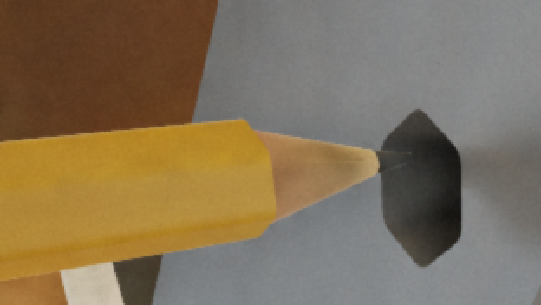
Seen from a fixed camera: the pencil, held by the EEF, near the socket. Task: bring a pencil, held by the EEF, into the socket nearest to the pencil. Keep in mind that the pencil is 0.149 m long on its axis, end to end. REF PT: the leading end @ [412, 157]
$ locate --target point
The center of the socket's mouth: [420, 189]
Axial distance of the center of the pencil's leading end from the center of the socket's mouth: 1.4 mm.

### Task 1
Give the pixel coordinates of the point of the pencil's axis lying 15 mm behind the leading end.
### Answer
[199, 184]
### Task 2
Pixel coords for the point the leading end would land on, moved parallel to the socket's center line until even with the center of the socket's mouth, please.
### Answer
[429, 156]
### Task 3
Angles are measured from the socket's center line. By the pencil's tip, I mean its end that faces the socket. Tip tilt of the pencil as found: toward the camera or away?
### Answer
As found, the tip is tilted 3° toward the camera.
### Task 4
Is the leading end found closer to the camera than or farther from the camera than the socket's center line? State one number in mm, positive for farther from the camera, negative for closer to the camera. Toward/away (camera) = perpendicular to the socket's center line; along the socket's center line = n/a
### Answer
-1.7
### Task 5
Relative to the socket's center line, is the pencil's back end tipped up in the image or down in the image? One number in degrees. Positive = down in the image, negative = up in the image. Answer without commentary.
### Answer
+3
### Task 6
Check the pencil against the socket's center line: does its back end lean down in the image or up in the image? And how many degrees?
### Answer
3° down
